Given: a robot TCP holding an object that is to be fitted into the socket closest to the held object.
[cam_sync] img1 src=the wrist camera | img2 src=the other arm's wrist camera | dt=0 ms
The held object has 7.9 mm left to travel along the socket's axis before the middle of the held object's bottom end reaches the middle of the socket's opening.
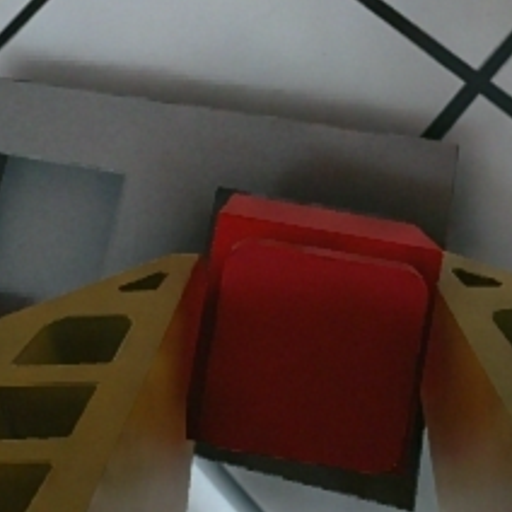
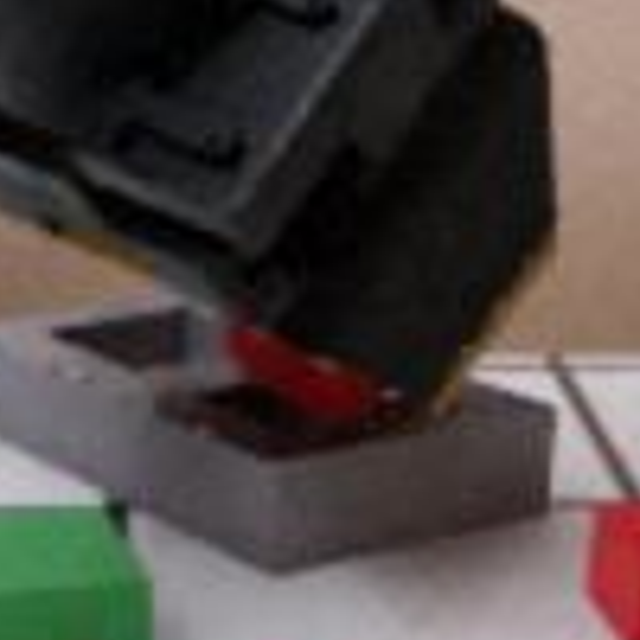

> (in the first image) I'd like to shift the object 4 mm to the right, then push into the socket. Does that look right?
No. That move goes the wrong way. Swing the object's tail end 8° to the left and 14° toward the top of the picture, pivoting on its leading end. Move the object 4 mm to the left. Then guide it straight in.
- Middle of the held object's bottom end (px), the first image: [308, 300]
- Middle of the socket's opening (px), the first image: [291, 301]
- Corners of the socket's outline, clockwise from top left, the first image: [217, 186], [405, 218], [376, 431], [175, 384]
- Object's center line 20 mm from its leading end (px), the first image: [312, 347]
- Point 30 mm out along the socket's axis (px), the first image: [258, 317]
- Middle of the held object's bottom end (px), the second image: [345, 360]
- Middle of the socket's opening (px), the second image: [325, 401]
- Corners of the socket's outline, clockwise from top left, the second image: [188, 393], [345, 365], [464, 408], [302, 441]
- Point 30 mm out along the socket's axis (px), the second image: [331, 228]
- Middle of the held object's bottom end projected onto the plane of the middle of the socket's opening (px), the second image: [343, 405]
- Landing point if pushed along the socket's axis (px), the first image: [313, 297]
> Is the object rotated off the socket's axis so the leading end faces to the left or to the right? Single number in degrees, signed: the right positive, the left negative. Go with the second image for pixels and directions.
3
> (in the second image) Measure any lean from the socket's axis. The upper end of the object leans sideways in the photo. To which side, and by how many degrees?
Left, 3°
